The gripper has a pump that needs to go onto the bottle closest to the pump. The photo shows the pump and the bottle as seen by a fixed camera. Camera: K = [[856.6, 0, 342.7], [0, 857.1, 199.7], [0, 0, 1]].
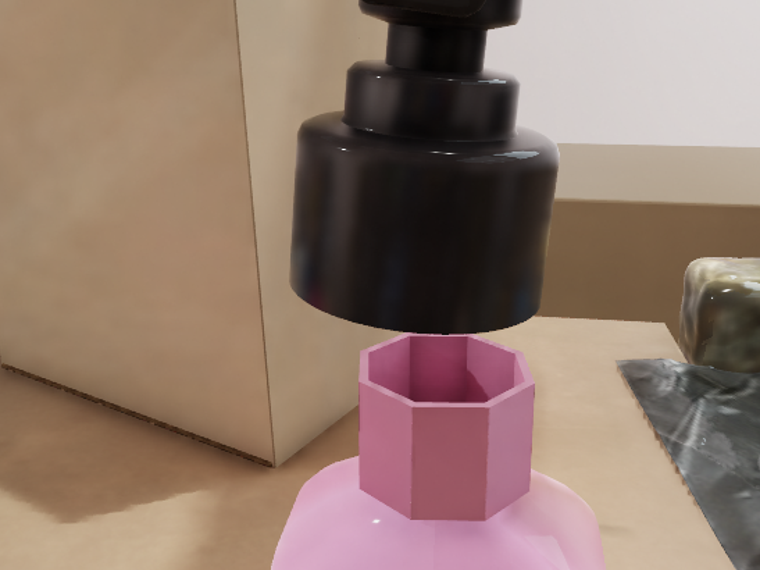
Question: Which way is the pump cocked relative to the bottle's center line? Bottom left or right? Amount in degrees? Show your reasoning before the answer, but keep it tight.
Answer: Bottom at (413, 284)
30 mm back along its center line: (433, 71)
If it were straight, that would be at (416, 71)
The difference has a component of 17.5 px right
At about 7.58 px/mm, that's 17.5 / 7.58 = 2.3 mm
Its top leans asin(2.3 / 30) = 4° that way, so its bottom points left
Final answer: left, 4°

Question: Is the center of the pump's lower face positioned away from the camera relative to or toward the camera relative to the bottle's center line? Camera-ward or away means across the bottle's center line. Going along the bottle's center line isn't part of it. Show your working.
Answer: Bottom at (413, 284), bottle at (443, 366)
Gap along the axis ≈ 19.8 mm
Pushed straight on, it lands at (412, 411)
Its miss has a component of 46.3 px toward the camera
Scale that way ≈ 2.98 px/mm
Offset = 46.3 / 2.98 = 15.5 mm
Final answer: toward

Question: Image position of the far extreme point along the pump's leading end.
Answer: (416, 248)

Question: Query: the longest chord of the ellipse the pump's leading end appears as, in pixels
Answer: 252 px

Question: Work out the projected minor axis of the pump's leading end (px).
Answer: 84 px

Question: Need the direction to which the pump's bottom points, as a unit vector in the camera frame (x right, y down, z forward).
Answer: [-0.07, 0.97, 0.24]

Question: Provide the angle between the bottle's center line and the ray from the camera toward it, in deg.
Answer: 64°
